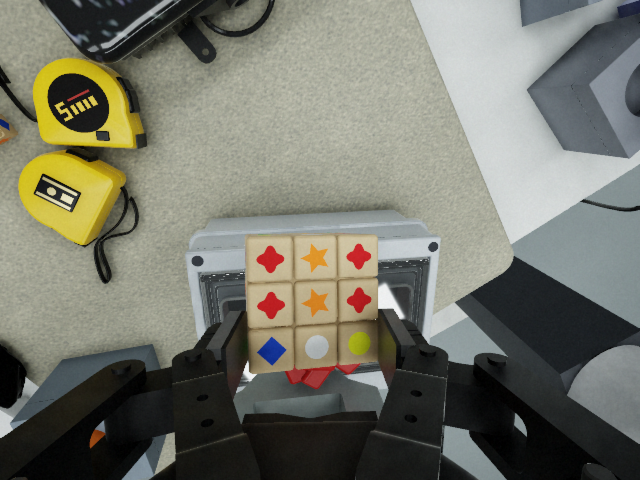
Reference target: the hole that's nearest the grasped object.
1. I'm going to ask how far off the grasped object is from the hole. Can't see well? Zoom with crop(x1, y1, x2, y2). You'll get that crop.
crop(70, 110, 440, 480)
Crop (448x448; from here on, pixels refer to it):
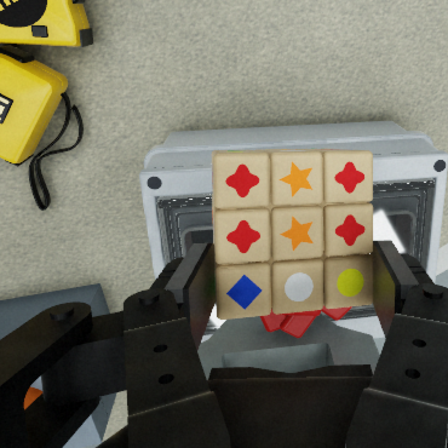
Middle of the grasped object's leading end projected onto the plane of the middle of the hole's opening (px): (287, 405)
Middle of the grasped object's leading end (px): (284, 287)
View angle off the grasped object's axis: 71°
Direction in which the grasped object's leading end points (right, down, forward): [0.01, 1.00, 0.04]

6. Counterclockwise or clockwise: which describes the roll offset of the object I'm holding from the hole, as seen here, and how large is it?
Counterclockwise, 5°.

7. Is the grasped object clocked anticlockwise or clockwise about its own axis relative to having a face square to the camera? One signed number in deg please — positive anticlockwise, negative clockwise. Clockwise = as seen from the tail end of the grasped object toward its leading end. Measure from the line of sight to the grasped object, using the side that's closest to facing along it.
10
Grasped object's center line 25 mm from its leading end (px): (283, 223)

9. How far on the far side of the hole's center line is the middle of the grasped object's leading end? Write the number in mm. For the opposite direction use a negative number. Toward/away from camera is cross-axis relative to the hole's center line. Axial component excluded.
-6.5

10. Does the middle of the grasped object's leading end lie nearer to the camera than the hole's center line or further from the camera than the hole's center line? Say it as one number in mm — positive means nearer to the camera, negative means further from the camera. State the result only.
6.5

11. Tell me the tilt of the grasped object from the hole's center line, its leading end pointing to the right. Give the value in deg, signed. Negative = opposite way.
-1

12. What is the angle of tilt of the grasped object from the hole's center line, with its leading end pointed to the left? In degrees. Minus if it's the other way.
1
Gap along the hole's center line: 62.7 mm
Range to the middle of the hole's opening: 22.2 cm
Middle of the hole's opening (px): (280, 393)

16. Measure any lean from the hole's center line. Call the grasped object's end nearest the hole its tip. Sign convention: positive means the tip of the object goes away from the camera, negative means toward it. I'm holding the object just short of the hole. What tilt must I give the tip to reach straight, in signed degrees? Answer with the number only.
18

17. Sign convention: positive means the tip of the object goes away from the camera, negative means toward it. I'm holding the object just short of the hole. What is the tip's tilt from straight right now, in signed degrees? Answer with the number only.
-18
